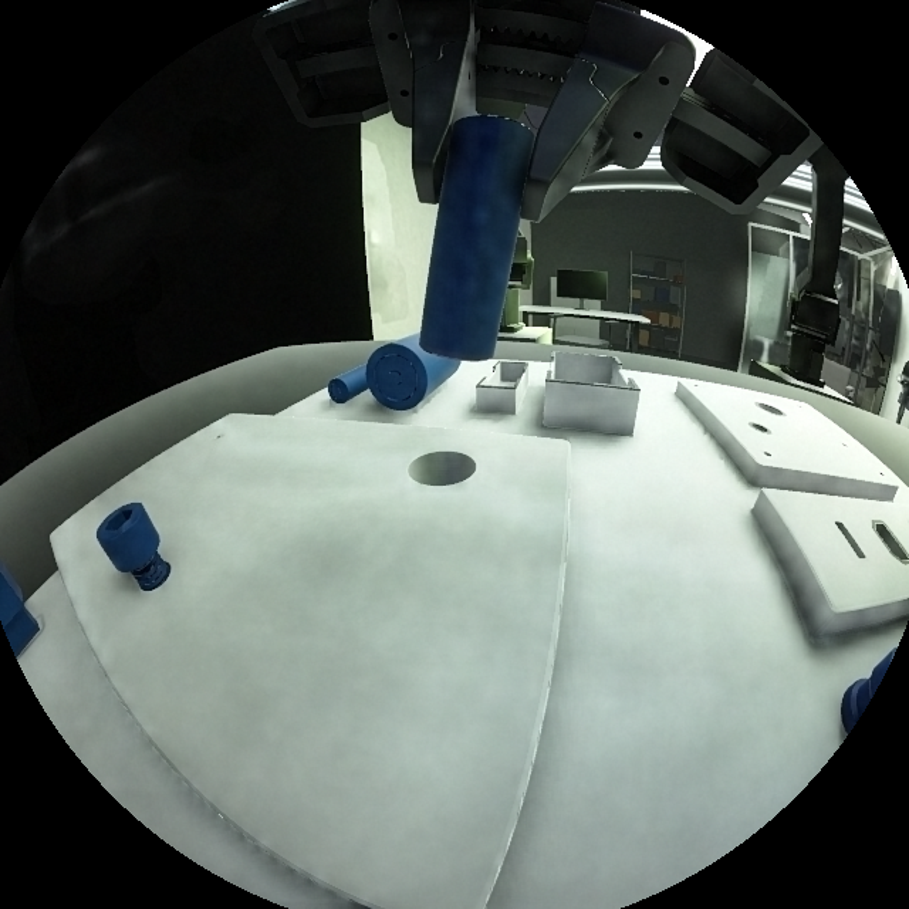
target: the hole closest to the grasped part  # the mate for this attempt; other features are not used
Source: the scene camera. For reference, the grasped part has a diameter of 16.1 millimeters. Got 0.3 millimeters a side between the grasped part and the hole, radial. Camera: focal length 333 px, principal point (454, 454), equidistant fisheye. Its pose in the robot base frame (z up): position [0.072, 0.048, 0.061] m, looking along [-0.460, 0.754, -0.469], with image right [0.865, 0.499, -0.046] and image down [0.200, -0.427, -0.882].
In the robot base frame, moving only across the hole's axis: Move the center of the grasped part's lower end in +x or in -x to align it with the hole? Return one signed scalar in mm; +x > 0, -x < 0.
-4.3

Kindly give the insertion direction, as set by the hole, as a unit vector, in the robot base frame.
[0.00, 0.00, -1.00]

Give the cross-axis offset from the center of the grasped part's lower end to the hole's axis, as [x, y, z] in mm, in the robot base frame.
[-4.3, -2.3, 0.0]

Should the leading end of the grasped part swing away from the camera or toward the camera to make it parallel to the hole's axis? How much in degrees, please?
toward, 4.7°

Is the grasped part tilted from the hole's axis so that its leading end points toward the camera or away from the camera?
away

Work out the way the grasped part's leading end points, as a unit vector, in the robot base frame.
[-0.21, -0.03, -0.98]

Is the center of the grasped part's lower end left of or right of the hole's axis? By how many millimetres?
right, 4.9 mm

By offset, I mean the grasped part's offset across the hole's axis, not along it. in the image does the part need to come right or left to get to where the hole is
left
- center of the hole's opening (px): (441, 466)
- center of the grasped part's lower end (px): (456, 350)
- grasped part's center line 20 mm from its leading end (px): (471, 258)
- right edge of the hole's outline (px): (475, 464)
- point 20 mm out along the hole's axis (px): (436, 388)
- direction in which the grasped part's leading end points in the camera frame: [-0.15, 0.84, 0.53]
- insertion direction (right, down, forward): [0.05, 0.88, 0.47]
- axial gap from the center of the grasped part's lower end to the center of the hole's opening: 28.4 mm
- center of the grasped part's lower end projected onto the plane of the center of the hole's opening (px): (461, 466)
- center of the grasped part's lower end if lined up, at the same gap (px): (433, 351)
